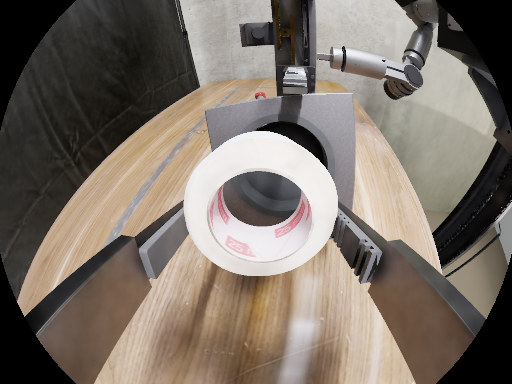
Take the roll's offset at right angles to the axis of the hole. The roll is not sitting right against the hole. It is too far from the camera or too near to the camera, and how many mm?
Too far from the camera, by 7 mm.

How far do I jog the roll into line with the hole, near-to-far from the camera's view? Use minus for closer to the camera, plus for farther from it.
-7 mm

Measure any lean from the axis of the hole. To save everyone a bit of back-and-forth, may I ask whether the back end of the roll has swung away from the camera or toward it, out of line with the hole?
Toward

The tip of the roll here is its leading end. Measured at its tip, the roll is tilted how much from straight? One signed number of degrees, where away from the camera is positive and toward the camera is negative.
+3°

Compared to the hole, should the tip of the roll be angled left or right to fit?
Right.

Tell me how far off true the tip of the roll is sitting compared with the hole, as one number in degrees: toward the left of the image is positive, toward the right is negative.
9°

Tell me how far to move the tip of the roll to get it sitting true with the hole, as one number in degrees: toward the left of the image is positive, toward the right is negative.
-9°

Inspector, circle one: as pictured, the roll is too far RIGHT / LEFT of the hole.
Left

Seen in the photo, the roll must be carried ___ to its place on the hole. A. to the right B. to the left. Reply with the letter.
A

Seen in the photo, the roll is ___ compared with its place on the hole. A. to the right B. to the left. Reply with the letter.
B
